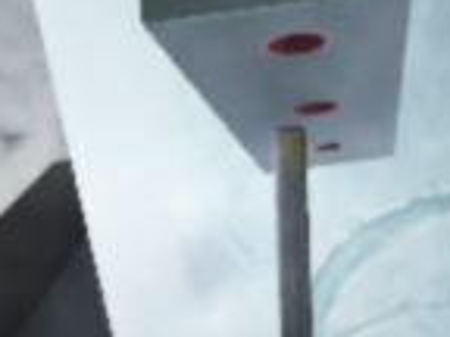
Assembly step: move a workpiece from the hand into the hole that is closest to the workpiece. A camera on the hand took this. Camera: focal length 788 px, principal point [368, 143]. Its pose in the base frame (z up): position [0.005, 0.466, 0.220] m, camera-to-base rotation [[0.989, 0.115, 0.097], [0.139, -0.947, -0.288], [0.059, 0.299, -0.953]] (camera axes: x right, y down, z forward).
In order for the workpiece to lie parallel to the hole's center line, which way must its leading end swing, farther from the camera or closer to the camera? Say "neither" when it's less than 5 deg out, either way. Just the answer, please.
farther
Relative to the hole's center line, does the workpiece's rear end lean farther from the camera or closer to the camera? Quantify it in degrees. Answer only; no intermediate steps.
farther, 14 deg
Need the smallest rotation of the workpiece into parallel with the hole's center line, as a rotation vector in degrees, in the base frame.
[-14, -1, 5]
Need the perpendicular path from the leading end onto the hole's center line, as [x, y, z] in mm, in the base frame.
[5.1, 0.9, -0.8]
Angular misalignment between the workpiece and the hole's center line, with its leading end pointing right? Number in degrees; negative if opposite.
+5
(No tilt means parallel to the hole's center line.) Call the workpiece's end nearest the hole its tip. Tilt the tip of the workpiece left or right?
Left
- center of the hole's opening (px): [315, 108]
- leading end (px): [289, 126]
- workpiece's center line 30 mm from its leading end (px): [295, 290]
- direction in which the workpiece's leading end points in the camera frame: [-0.03, -1.00, -0.03]
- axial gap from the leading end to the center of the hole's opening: 2.9 mm
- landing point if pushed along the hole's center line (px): [287, 110]
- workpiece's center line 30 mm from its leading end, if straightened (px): [309, 293]
